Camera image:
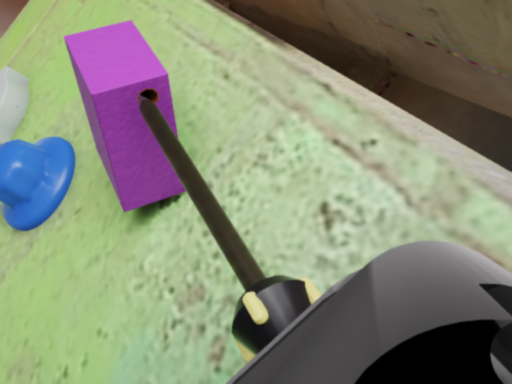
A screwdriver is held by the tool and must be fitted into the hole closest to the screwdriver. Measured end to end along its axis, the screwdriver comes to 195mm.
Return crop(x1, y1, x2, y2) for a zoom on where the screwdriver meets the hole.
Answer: crop(80, 40, 190, 150)
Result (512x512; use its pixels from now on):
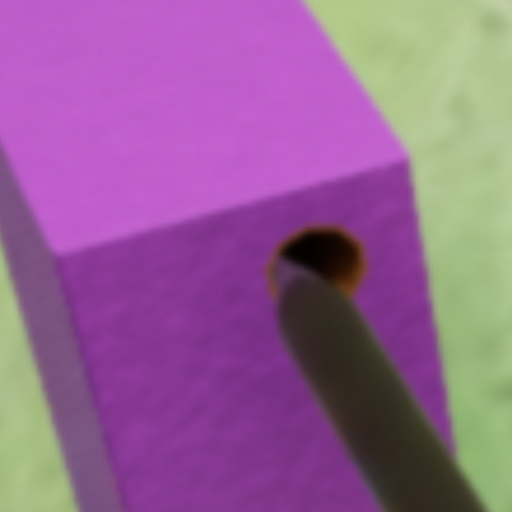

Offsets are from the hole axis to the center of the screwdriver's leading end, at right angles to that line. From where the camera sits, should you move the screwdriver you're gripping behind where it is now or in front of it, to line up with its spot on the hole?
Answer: Behind

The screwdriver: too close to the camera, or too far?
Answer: Too close

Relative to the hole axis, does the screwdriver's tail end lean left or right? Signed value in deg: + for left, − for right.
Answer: -1

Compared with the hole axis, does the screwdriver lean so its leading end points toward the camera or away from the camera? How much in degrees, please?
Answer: 1° away

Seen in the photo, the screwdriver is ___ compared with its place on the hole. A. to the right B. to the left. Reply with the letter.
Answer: B

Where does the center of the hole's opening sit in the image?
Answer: [317, 269]

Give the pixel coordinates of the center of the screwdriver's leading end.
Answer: [275, 252]

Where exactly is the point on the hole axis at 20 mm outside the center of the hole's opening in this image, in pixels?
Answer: [400, 408]

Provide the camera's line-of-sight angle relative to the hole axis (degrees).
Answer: 35

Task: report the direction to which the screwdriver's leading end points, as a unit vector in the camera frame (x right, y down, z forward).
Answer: [-0.44, -0.60, 0.67]

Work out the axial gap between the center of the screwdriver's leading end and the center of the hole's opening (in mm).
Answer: 7

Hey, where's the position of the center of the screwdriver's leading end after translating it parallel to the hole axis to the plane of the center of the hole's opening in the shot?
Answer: [248, 206]
